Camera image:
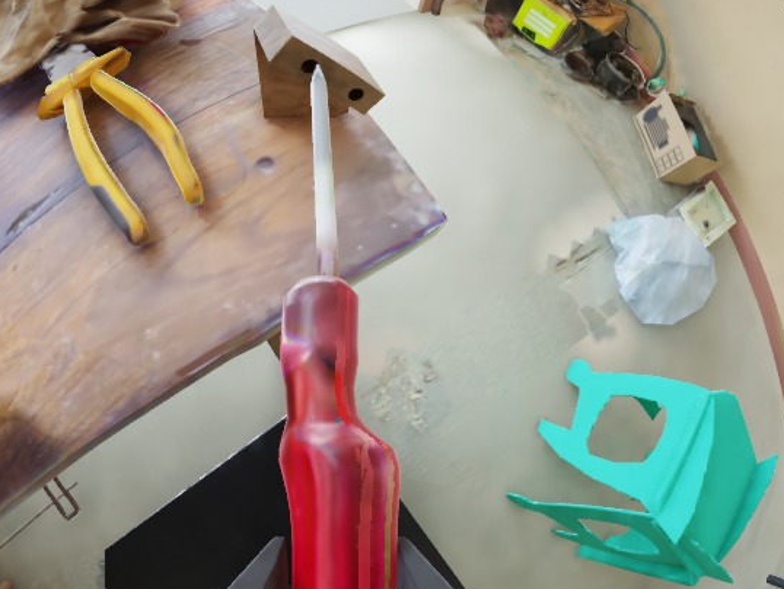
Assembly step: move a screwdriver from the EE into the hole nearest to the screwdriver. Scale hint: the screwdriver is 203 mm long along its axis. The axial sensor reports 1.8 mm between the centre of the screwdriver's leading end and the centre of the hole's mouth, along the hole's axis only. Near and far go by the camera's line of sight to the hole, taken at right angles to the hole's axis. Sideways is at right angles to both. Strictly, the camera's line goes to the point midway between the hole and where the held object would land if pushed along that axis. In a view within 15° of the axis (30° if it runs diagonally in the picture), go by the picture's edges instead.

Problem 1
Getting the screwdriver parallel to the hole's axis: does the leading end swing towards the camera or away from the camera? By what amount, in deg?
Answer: away, 1°
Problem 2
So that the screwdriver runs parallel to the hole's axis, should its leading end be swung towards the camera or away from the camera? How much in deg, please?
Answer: away, 1°
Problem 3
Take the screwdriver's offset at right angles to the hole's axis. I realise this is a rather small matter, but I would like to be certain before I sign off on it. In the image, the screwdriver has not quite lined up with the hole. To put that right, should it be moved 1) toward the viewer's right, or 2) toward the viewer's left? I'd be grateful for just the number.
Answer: 2
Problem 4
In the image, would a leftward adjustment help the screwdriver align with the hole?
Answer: Yes
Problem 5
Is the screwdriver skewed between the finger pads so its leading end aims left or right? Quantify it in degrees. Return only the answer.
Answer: left, 1°
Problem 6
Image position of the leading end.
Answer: (317, 66)
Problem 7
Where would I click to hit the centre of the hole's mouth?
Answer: (309, 66)
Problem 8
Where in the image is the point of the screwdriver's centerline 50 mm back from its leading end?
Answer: (319, 156)
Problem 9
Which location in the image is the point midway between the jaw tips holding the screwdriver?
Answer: (339, 555)
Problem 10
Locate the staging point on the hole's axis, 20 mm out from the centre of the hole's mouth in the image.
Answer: (323, 91)
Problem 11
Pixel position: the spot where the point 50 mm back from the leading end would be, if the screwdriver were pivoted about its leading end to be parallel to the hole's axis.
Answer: (360, 141)
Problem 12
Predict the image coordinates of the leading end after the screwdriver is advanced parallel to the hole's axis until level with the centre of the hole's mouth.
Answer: (316, 64)
